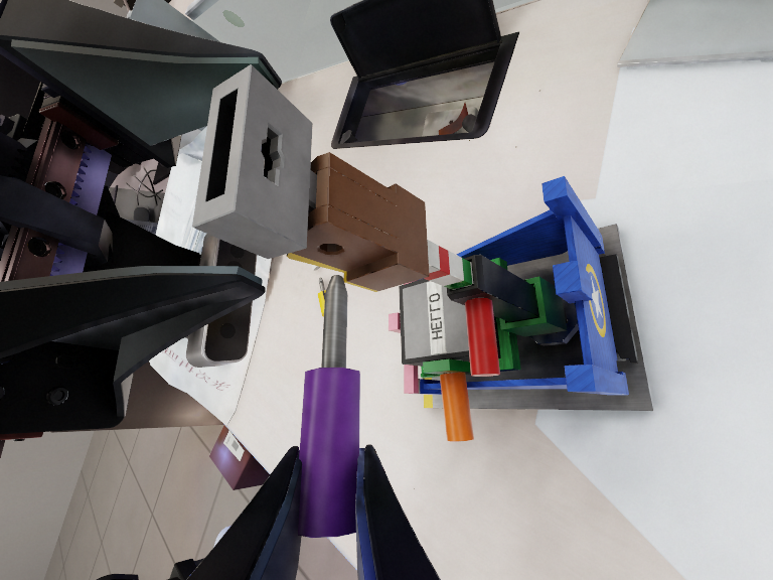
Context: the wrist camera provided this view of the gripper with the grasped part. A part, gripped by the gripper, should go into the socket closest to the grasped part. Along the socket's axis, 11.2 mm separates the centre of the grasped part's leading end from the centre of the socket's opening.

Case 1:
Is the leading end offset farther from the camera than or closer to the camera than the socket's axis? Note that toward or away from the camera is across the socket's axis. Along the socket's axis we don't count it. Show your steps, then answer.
Leading end at [337, 276], socket at [330, 249]
Gap along the axis ≈ 11.2 mm
Pushed straight in, it lands at [337, 244]
Its miss has a component of 5.2 px closer to the camera
Scale that way ≈ 1.26 px/mm
Offset = 5.2 / 1.26 = 4.1 mm
Final answer: Closer
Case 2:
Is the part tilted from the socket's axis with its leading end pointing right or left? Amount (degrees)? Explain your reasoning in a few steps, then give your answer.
Leading end at [337, 276]
50 mm back along its center line: [330, 449]
If it were straight, that would be at [333, 448]
The difference has a component of 3.3 px left
At about 3.78 px/mm, that's 3.3 / 3.78 = 0.9 mm
Its tail end leans asin(0.9 / 50) = 1° that way, so its leading end points right
Final answer: 1 degree right
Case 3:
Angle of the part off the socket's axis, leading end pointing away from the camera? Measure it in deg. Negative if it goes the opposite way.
6
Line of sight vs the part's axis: 64 degrees
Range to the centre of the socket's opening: 12.6 cm
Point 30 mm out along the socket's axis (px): [328, 338]
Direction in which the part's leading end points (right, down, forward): [-0.02, -0.92, 0.40]
